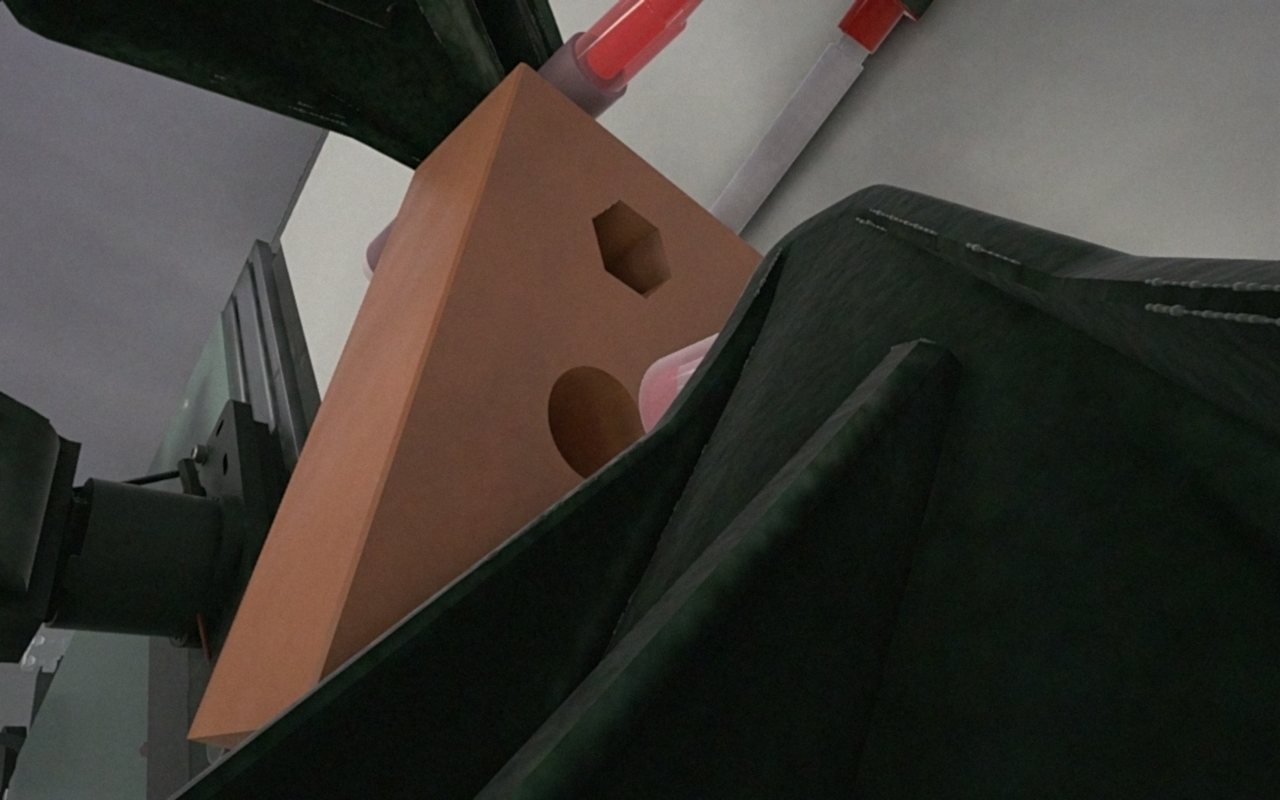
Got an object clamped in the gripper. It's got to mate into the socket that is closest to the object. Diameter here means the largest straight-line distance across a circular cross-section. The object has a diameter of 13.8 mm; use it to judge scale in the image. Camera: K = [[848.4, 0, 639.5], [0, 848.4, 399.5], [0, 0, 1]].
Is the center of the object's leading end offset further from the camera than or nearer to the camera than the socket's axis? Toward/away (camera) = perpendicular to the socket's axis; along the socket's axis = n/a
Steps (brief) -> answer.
Leading end at (684, 414), socket at (598, 424)
Gap along the axis ≈ 11.1 mm
Pushed straight in, it lands at (621, 441)
Its miss has a component of 14.2 px further from the camera
Scale that way ≈ 5.82 px/mm
Offset = 14.2 / 5.82 = 2.4 mm
Answer: further
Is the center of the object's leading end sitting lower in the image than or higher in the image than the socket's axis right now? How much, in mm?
lower, 3.0 mm
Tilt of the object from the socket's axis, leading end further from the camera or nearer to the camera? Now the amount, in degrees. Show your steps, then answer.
Leading end at (684, 414)
10 mm back along its center line: (747, 389)
If it were straight, that would be at (749, 386)
The difference has a component of 3.2 px nearer to the camera
At about 5.52 px/mm, that's 3.2 / 5.52 = 0.6 mm
Its back end leans asin(0.6 / 10) = 3° that way, so its leading end points further from the camera
Answer: further, 3 degrees
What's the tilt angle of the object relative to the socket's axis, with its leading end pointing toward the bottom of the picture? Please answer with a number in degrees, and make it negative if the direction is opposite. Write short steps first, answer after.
Leading end at (684, 414)
10 mm back along its center line: (747, 389)
If it were straight, that would be at (749, 386)
The difference has a component of 2.4 px toward the bottom of the picture
At about 9.39 px/mm, that's 2.4 / 9.39 = 0.3 mm
Its back end leans asin(0.3 / 10) = 2° that way, so its leading end points toward the top of the picture
Answer: -2
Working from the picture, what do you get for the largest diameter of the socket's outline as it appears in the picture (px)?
125 px
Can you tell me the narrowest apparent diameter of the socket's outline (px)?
90 px
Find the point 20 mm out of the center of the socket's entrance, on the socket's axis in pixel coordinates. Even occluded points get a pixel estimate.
(718, 369)
